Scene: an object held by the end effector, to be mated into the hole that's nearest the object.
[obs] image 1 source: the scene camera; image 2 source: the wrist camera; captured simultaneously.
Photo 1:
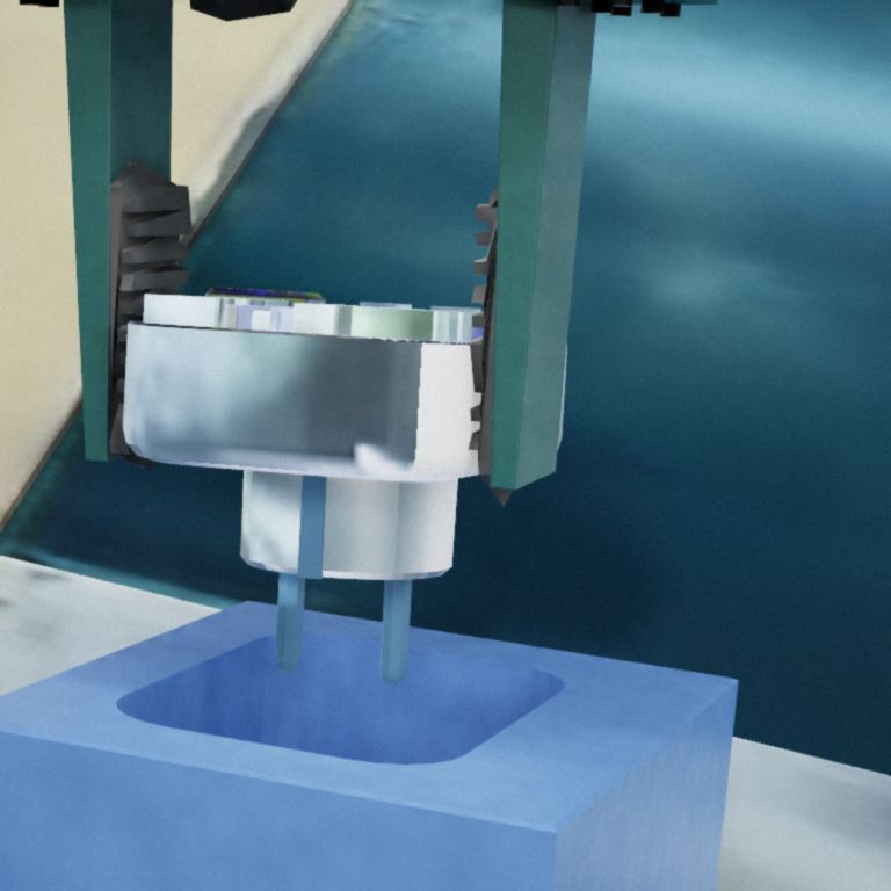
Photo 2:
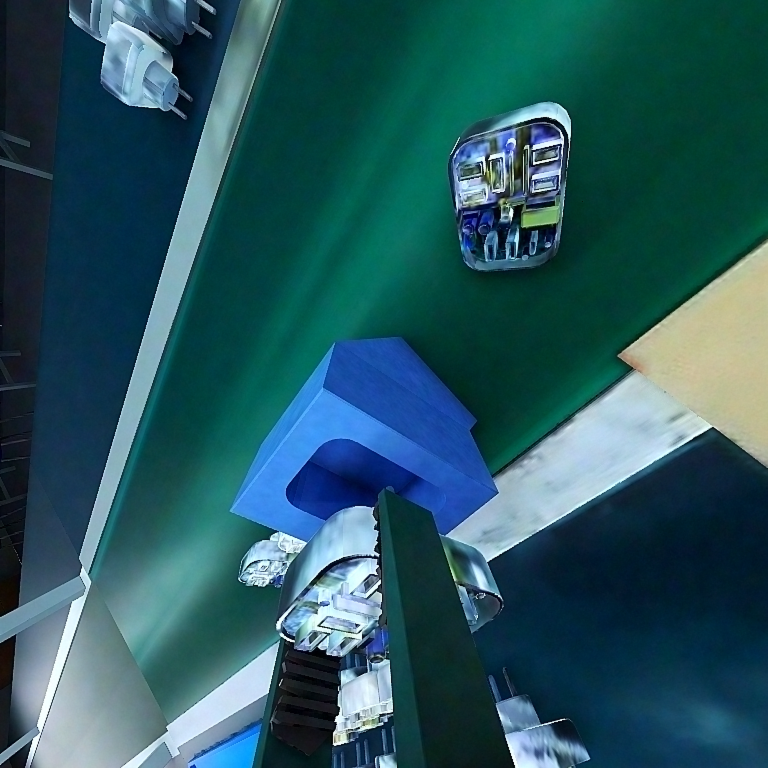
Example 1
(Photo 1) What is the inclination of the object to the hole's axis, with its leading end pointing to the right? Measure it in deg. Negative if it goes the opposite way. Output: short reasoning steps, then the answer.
Leading end at (339, 678)
50 mm back along its center line: (355, 385)
If it were straight, that would be at (364, 387)
The difference has a component of 9.4 px to the left
At about 5.94 px/mm, that's 9.4 / 5.94 = 1.6 mm
Its tail end leans asin(1.6 / 50) = 2° that way, so its leading end points to the right
=> 2

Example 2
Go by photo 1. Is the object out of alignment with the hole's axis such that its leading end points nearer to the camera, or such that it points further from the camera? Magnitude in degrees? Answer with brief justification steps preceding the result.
If it were straight, the object would be seen about 77° from end-on
It's seen about 81° from end-on
Its tail end leans 81 - 77 = 4° further from the camera, so its leading end points nearer to the camera
=> Nearer, 4°

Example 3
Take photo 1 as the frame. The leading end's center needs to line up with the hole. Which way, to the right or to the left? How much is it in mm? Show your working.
Leading end at (339, 678), hole at (352, 692)
Gap along the axis ≈ 0.9 mm
Pushed straight in, it lands at (339, 683)
Its miss has a component of 13.7 px to the left
Scale that way ≈ 5.92 px/mm
Offset = 13.7 / 5.92 = 2.3 mm
=> Right, 2.3 mm

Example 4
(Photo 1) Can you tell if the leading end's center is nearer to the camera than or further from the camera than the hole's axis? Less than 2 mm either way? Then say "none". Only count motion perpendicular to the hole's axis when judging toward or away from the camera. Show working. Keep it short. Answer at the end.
Photo 1: leading end at (339, 678), hole at (352, 692)
Photo 2: leading end at (379, 498), hole at (367, 498)
Let g be the gap along the axis, d the offset away from photo 1's camera, and s the offset to the right in photo 1
s ≈ -2.3 mm
In photo 1 it looks 2.2 mm out along the axis: 0.97 g + 0.23 d = 2.2
In photo 2 it looks 6.6 mm across the axis (right is positive): 0.96 d - 0.26 s = 6.6
Solving: g = 0.8 mm, d = 6.3 mm
=> Further

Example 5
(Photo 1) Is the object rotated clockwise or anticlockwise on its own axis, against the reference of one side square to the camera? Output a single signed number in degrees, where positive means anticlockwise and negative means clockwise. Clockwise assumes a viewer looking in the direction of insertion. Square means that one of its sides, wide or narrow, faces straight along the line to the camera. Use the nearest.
-19
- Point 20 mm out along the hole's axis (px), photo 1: (362, 575)
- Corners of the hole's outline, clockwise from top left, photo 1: (84, 712), (285, 627), (584, 675), (435, 774)
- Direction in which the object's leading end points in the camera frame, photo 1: [-0.06, 1.00, 0.06]
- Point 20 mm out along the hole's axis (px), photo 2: (367, 529)
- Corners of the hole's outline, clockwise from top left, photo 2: (333, 429), (456, 497), (392, 550), (276, 499)
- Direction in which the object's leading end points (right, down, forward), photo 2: [-0.12, -0.46, 0.88]
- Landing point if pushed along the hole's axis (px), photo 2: (379, 497)

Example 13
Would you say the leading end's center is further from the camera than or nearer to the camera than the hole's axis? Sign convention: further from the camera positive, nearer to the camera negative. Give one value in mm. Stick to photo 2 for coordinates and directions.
-0.4

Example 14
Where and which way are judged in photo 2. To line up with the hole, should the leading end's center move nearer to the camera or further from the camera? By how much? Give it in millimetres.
Further, 0.4 mm

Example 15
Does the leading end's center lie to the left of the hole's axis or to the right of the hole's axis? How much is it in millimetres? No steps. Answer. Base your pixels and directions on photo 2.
Right, 6.6 mm
